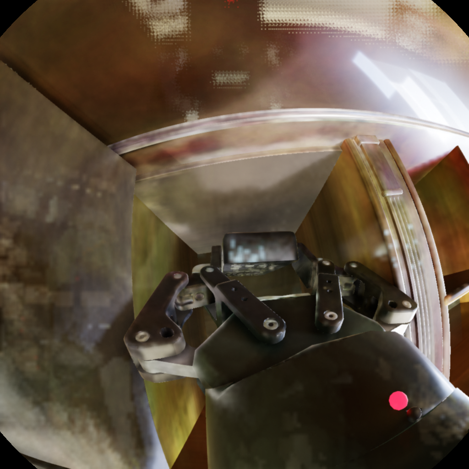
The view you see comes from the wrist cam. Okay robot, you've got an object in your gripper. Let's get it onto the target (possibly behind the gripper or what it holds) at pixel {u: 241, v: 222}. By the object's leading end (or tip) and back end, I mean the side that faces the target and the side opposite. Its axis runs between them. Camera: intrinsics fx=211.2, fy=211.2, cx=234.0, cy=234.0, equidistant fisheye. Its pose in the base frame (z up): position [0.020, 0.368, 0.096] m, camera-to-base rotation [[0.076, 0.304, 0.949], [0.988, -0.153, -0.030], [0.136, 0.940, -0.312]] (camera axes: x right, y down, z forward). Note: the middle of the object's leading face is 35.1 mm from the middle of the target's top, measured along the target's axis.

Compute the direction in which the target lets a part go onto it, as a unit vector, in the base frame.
[0.00, 0.00, -1.00]
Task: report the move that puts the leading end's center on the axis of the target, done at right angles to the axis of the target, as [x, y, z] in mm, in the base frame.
[13.8, -3.6, 0.0]
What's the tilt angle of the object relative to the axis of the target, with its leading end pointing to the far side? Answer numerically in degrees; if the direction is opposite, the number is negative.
-3
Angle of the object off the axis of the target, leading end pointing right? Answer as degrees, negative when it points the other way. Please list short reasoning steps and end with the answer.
Leading end at x=249, y=248
20 mm back along its center line: x=250, y=267
If it were straight, that would be at x=252, y=267
The difference has a component of 1.9 px left
At about 0.98 px/mm, that's 1.9 / 0.98 = 1.9 mm
Its back end leans asin(1.9 / 20) = 5° that way, so its leading end points right
Answer: 5
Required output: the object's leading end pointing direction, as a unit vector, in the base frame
[-0.05, 0.10, -0.99]
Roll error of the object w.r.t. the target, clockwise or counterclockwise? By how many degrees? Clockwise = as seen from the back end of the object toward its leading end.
8° clockwise
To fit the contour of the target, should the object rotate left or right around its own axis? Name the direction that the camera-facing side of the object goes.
Left
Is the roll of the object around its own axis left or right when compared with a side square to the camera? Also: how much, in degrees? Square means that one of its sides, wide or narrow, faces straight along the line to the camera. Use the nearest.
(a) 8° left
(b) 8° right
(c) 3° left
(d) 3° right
b
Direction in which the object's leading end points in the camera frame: [-0.04, -0.96, 0.26]
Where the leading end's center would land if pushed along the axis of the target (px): x=244, y=217
